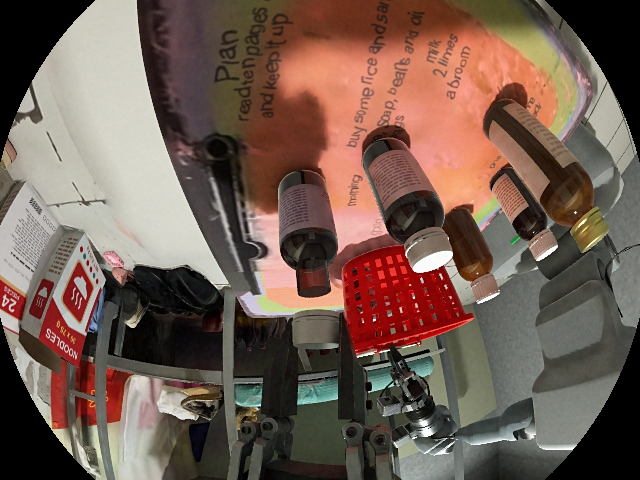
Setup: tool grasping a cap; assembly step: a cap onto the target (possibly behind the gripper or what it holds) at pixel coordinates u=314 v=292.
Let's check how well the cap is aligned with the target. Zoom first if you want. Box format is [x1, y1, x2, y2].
[270, 270, 370, 370]
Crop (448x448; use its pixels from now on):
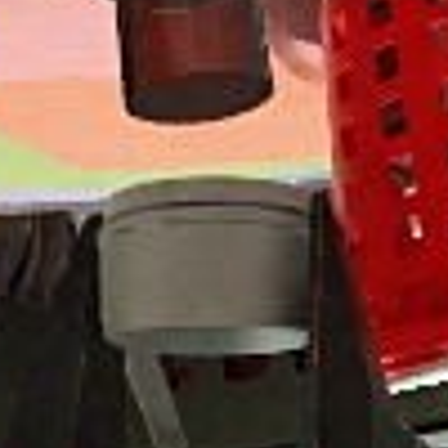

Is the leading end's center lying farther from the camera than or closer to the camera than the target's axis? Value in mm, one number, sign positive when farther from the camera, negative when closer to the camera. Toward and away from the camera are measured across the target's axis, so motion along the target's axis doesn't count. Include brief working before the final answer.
Leading end at (212, 204), target at (199, 99)
Gap along the axis ≈ 16.7 mm
Pushed straight on, it lands at (198, 90)
Its miss has a component of 9.5 px closer to the camera
Scale that way ≈ 2.4 px/mm
Offset = 9.5 / 2.4 = 4.0 mm
So: -4.0

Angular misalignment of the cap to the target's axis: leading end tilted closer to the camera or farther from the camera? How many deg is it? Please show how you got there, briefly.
If it were straight, the cap would be seen about 76° from end-on
It's seen about 74° from end-on
Its tail end leans 76 - 74 = 2° closer to the camera, so its leading end points farther from the camera
So: farther, 2°

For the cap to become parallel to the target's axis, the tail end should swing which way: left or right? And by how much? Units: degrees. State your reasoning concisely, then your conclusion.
Leading end at (212, 204)
10 mm back along its center line: (213, 276)
If it were straight, that would be at (222, 276)
The difference has a component of 8.8 px left
At about 7.67 px/mm, that's 8.8 / 7.67 = 1.1 mm
Its tail end leans asin(1.1 / 10) = 6° that way, so its leading end points right
So: right, 6°
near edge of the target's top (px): (196, 72)
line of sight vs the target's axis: 70°
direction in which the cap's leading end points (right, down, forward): [-0.01, -0.82, 0.57]
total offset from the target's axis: 3.9 mm
